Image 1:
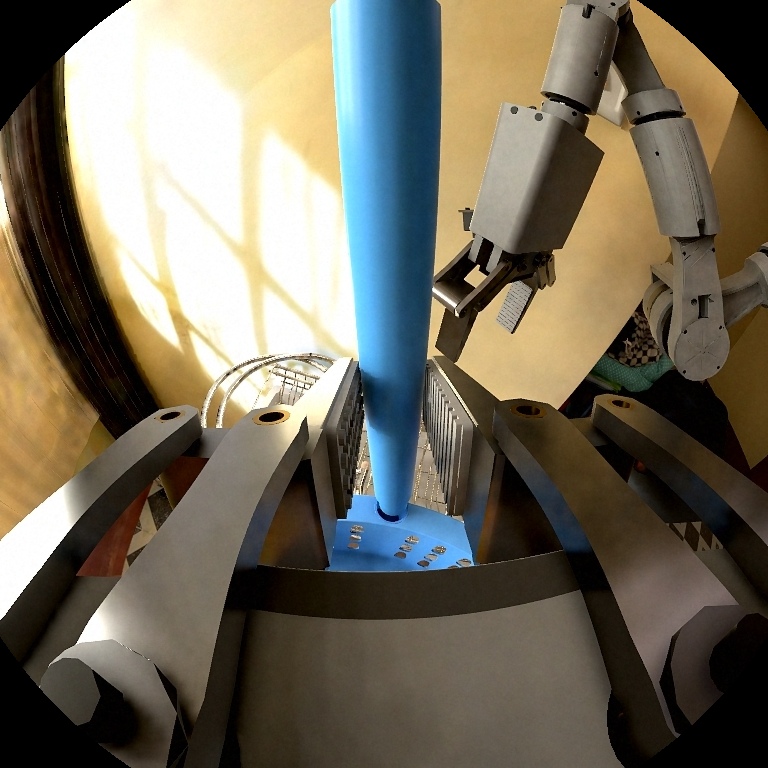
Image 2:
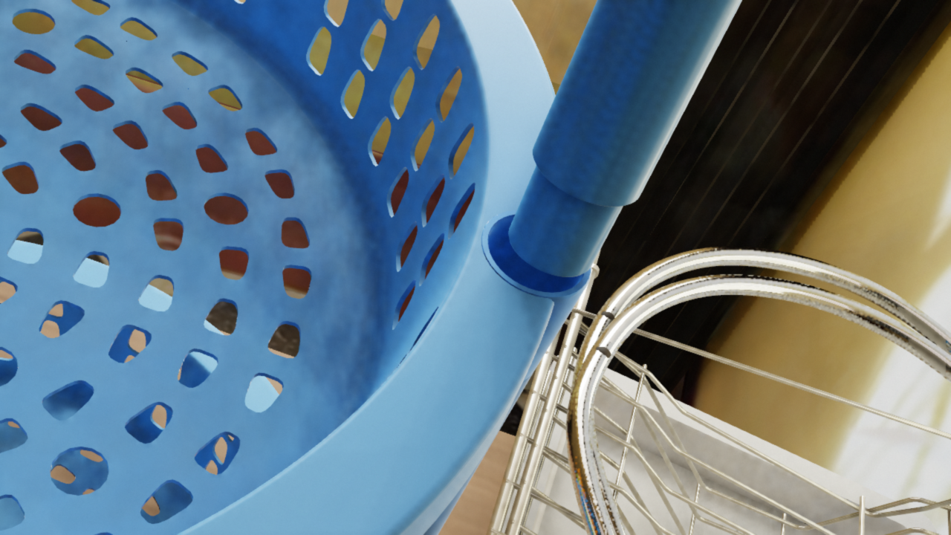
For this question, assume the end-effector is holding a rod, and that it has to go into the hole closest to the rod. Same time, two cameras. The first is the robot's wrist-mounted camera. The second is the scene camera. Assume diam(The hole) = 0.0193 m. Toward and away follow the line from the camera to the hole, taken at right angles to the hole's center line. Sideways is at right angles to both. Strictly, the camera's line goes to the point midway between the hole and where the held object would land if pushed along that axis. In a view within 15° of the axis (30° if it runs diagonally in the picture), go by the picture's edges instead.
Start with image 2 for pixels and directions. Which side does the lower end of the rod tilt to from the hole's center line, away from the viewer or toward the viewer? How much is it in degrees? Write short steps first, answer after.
Lower end at (549,248)
30 mm back along its center line: (612,117)
If it were straight, that would be at (610,133)
The difference has a component of 17.6 px away from the viewer
At about 3.33 px/mm, that's 17.6 / 3.33 = 5.3 mm
Its upper end leans asin(5.3 / 30) = 10° that way, so its lower end points toward the viewer
Answer: toward, 10°

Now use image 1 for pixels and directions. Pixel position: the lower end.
(393,503)

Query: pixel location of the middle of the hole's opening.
(392,507)

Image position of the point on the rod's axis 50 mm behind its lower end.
(393,465)

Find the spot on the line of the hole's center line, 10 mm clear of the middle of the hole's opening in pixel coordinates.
(395,501)

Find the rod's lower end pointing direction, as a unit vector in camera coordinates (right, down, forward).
[0.03, 0.69, 0.72]

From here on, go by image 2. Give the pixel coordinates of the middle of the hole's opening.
(537,252)

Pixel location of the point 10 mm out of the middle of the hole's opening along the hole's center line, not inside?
(555,216)

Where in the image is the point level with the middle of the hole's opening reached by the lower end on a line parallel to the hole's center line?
(545,255)

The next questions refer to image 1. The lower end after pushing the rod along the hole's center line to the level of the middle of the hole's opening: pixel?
(392,504)
